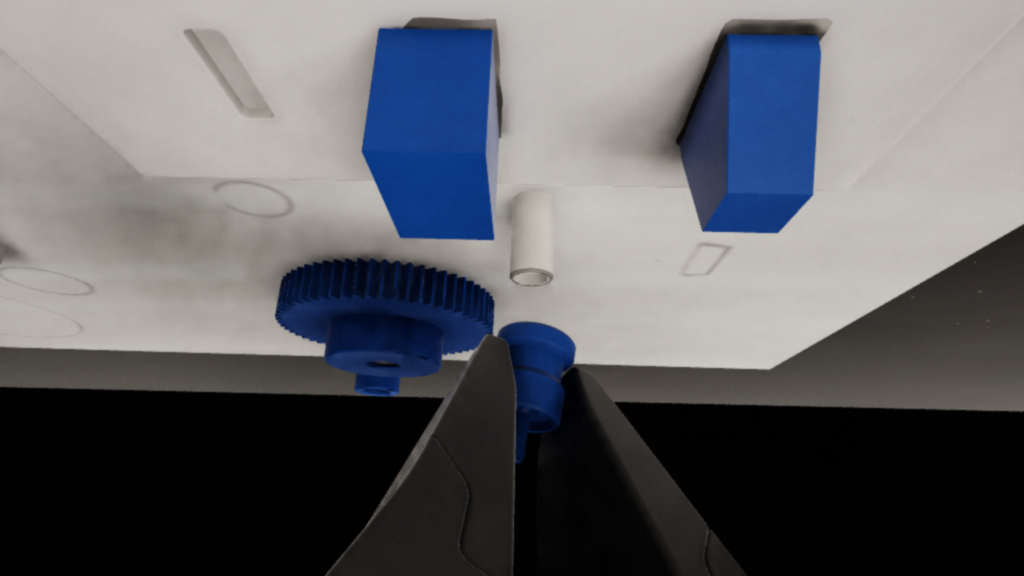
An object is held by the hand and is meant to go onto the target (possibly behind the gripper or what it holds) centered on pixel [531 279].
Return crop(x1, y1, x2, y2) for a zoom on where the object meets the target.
crop(390, 230, 680, 520)
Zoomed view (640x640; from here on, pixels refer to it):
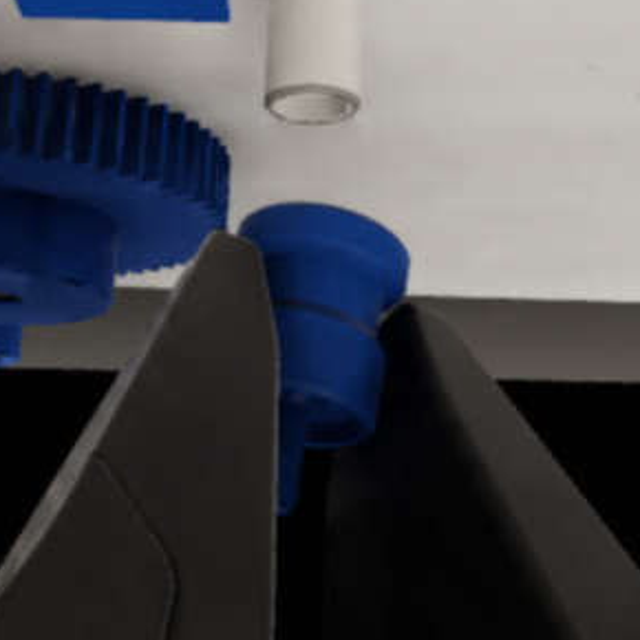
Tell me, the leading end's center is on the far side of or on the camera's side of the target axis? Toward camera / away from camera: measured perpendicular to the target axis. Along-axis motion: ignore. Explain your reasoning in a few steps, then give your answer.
Leading end at (324, 244), target at (311, 108)
Gap along the axis ≈ 12.6 mm
Pushed straight on, it lands at (327, 102)
Its miss has a component of 6.3 px towards the camera
Scale that way ≈ 4.21 px/mm
Offset = 6.3 / 4.21 = 1.5 mm
=> Camera's side
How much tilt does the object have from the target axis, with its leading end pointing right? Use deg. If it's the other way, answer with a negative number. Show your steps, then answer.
Leading end at (324, 244)
10 mm back along its center line: (301, 355)
If it were straight, that would be at (321, 365)
The difference has a component of 21.0 px left
At about 12.61 px/mm, that's 21.0 / 12.61 = 1.7 mm
Its back end leans asin(1.7 / 10) = 10° that way, so its leading end points right
=> 10
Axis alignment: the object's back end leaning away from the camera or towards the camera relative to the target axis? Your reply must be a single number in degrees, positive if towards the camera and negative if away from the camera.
12
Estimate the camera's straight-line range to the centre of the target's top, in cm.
11.6 cm
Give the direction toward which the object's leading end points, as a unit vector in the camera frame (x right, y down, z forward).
[0.20, -0.83, 0.52]
